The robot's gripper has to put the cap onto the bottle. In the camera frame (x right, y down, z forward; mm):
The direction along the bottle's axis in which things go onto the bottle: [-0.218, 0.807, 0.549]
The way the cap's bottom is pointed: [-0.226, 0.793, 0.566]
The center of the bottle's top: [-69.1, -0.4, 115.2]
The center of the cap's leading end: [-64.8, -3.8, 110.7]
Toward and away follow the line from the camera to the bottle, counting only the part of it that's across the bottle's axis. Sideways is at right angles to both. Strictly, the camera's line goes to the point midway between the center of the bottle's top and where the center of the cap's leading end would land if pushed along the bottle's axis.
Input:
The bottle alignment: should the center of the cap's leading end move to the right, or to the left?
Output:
left

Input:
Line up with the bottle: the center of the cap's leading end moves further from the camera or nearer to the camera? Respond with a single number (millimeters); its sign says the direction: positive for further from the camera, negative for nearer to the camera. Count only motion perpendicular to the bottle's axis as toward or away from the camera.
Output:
+3.1

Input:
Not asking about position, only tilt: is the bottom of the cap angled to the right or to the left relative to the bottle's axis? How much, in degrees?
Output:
0°

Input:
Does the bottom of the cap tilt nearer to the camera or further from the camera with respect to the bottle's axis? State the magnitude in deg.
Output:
1° further
